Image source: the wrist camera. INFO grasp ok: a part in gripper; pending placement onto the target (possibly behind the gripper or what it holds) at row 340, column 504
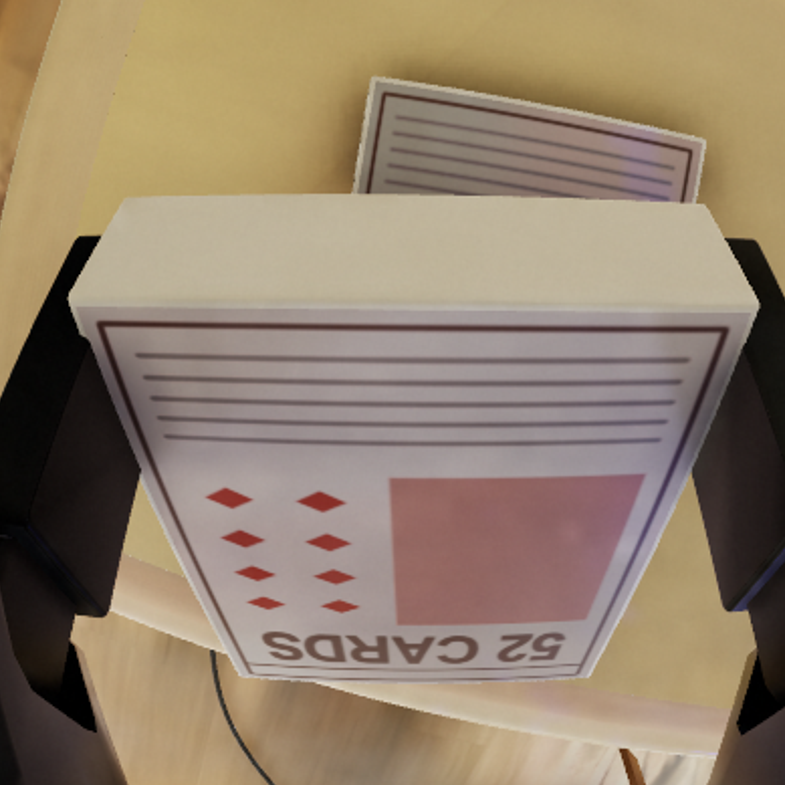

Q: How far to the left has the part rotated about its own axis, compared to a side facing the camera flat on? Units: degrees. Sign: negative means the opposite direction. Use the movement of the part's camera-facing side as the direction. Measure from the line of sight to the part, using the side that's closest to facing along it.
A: 0
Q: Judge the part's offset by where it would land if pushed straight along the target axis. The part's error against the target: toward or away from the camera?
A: Away
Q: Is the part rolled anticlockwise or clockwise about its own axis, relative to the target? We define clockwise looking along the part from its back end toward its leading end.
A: Anticlockwise
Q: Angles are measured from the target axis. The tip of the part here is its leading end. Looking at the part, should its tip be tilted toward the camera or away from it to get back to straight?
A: away
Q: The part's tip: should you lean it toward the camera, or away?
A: away
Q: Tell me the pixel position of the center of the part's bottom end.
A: (413, 460)
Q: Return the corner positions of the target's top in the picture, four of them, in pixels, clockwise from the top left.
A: (369, 73), (709, 137), (614, 564), (307, 526)
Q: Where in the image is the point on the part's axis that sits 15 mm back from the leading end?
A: (413, 547)
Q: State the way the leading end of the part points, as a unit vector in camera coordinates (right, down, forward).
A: [-0.03, -0.64, 0.77]
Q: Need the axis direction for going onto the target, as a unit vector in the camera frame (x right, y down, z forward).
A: [-0.03, -0.18, 0.98]
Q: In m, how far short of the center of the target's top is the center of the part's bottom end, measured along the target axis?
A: Unclear when looking along the axis: probably 0.026 to 0.041 m. A look from the side would help.
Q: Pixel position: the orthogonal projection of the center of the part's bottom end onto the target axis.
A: (527, 394)
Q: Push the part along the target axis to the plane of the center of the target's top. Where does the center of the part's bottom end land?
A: (418, 391)
